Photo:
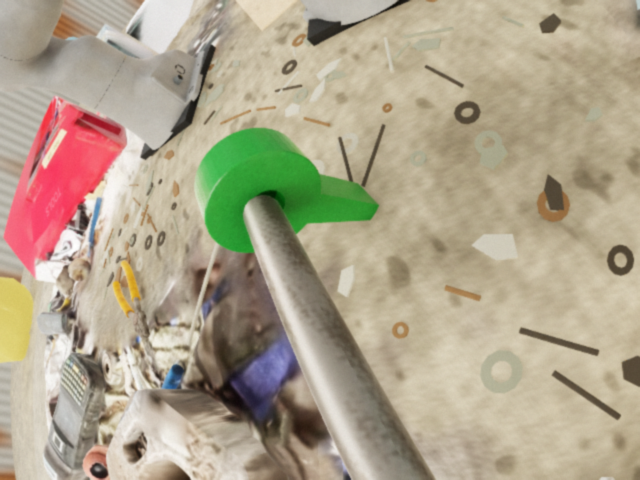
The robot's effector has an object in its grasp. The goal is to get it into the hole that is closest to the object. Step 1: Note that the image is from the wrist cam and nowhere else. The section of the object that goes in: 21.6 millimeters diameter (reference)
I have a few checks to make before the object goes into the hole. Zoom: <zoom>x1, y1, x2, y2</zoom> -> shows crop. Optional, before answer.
<zoom>170, 150, 330, 310</zoom>
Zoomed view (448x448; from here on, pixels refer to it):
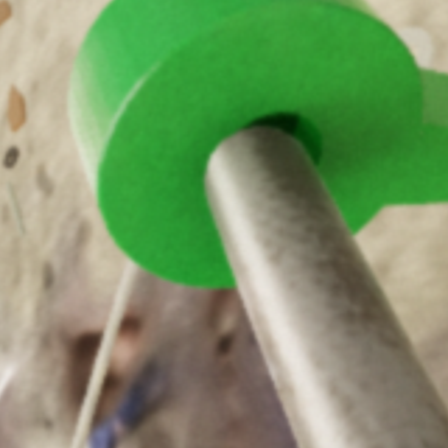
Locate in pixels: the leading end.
(254, 170)
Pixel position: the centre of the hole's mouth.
(270, 159)
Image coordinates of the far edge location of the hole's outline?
(290, 194)
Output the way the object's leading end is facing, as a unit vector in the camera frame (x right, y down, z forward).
[-0.37, -0.59, 0.72]
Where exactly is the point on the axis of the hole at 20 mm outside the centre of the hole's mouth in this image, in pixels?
(308, 222)
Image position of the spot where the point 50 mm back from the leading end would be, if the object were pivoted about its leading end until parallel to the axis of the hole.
(362, 351)
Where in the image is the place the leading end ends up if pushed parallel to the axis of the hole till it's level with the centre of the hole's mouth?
(250, 162)
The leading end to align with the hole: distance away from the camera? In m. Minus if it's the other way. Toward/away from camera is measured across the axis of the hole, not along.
0.0024
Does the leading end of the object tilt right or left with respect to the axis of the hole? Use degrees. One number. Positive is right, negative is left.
3.4
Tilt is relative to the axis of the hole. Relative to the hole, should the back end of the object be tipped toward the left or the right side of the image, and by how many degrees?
Toward the right side, 3.4 degrees
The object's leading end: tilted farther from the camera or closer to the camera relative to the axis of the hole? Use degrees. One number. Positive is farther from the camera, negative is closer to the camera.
8.7
